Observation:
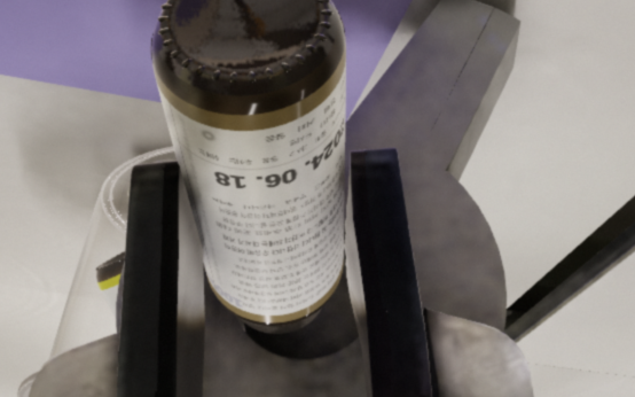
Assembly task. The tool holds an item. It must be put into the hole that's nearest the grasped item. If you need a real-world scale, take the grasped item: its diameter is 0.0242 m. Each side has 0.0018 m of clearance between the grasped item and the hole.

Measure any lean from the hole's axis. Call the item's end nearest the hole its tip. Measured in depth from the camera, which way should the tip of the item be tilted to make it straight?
Away from the camera

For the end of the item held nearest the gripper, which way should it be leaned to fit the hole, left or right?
left

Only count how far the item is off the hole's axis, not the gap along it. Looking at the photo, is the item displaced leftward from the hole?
Yes
